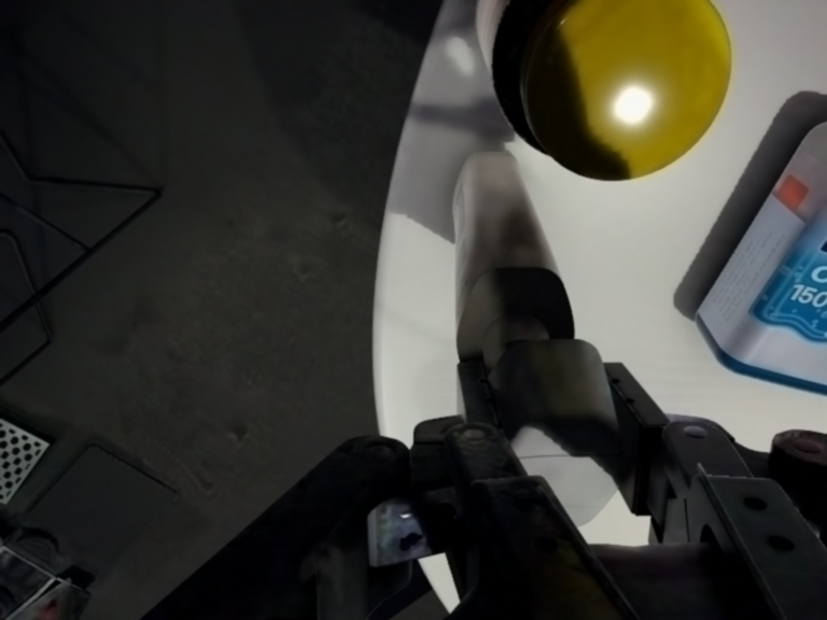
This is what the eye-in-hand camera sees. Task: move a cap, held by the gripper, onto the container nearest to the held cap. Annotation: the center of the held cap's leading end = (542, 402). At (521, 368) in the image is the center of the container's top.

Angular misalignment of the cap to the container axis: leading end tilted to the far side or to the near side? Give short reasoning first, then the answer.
If it were straight, the cap would be seen about 41° from end-on
It's seen about 52° from end-on
Its tail end leans 52 - 41 = 11° to the far side, so its leading end points to the near side
=> near side

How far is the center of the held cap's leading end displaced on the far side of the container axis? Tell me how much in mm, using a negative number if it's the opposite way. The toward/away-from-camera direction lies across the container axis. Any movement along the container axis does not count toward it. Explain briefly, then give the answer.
Leading end at (542, 402), container at (521, 368)
Gap along the axis ≈ 6.4 mm
Pushed straight on, it lands at (539, 386)
Its miss has a component of 20.3 px to the far side
Scale that way ≈ 3.04 px/mm
Offset = 20.3 / 3.04 = 6.7 mm
=> 6.7
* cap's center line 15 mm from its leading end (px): (553, 452)
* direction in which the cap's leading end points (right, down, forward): [-0.01, -0.68, 0.73]
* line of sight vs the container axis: 38°
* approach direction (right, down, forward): [0.03, -0.53, 0.85]
